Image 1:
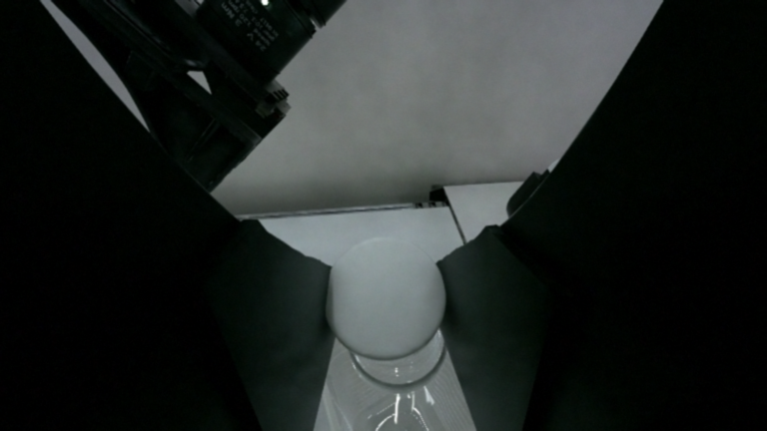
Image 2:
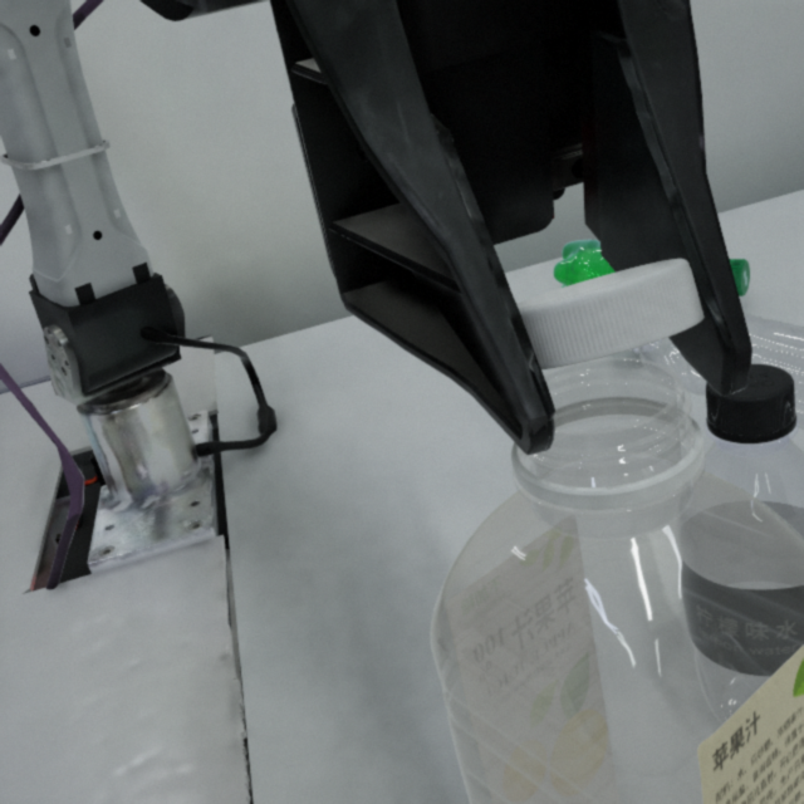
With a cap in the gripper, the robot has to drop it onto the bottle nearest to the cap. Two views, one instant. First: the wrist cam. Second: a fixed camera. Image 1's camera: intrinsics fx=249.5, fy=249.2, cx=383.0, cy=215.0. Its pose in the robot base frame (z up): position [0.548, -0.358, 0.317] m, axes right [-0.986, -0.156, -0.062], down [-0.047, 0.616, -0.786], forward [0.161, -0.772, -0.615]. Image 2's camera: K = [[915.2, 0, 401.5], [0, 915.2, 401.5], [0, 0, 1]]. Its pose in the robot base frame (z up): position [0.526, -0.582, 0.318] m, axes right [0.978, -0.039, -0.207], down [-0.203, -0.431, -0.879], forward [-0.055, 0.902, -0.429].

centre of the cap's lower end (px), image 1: [385, 300]
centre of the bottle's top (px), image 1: [395, 315]
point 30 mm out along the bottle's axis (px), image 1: [392, 263]
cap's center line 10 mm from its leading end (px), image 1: [384, 291]
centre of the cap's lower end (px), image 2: [607, 342]
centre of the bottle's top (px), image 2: [597, 392]
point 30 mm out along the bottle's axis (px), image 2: [580, 258]
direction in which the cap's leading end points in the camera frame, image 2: [0.29, 0.95, 0.13]
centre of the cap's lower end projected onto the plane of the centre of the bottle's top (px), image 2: [613, 388]
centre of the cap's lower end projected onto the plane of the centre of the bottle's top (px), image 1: [386, 316]
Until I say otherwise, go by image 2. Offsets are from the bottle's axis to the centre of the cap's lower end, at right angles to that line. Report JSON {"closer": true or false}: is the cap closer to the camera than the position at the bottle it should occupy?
{"closer": false}
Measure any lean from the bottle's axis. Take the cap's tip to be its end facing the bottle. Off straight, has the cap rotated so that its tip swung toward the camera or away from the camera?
Toward the camera
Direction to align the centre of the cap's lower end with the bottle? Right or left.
left
